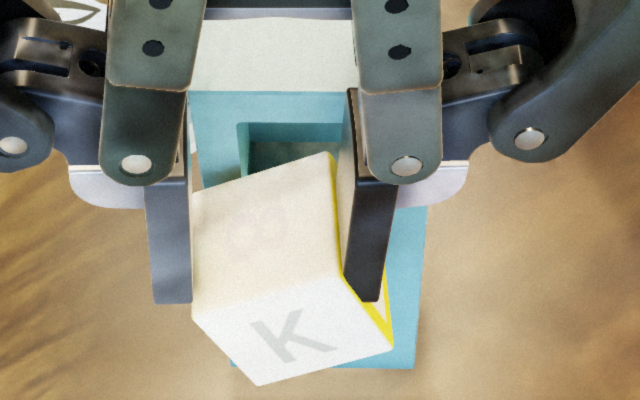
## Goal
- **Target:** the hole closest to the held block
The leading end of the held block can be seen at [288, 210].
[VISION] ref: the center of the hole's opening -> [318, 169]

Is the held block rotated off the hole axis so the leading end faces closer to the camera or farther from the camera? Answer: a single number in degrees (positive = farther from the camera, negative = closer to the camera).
3

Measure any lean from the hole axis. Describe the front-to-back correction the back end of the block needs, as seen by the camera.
Leaning away from the camera

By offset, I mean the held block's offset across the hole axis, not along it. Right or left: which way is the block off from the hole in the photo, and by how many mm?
Left, 6 mm

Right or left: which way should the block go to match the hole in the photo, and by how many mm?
Right, 6 mm

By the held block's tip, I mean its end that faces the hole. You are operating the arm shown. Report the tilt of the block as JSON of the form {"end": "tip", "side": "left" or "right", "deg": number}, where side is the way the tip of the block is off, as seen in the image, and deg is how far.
{"end": "tip", "side": "left", "deg": 5}

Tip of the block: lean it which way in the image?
Right

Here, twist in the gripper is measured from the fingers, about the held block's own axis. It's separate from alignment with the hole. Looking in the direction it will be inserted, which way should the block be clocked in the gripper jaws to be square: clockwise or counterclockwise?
Clockwise

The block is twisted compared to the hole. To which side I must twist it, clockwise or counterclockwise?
Clockwise

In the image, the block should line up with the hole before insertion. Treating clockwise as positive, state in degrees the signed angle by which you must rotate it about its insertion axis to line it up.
+22°

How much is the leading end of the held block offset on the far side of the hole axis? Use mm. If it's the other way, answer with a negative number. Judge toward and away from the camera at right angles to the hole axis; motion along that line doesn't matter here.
9
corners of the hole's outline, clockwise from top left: [235, 122], [399, 123], [394, 212], [245, 210]
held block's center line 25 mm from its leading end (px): [294, 316]
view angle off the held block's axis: 53°
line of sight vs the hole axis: 54°
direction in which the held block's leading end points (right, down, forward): [-0.06, -0.79, 0.61]
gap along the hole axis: 4 mm
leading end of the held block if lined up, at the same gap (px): [317, 185]
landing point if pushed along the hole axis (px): [288, 193]
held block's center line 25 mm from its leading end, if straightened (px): [283, 320]
